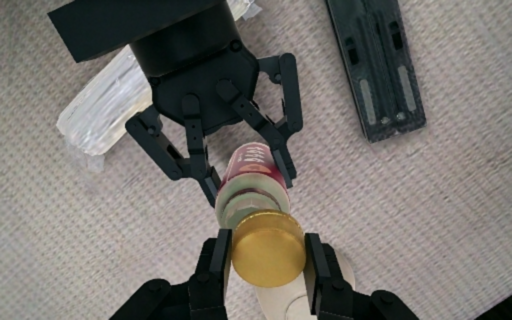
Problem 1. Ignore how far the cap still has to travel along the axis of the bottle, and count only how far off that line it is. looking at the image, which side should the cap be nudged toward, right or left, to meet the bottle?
left

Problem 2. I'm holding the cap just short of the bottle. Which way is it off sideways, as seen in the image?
Right.

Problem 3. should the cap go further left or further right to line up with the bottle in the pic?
further left

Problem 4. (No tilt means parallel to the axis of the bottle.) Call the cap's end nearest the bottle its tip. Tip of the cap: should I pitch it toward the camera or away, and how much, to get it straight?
Away, 11.5°

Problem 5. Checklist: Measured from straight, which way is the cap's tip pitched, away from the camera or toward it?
The tip is pitched 11.5° toward the camera.

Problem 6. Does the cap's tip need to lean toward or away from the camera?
It needs to lean away from the camera.
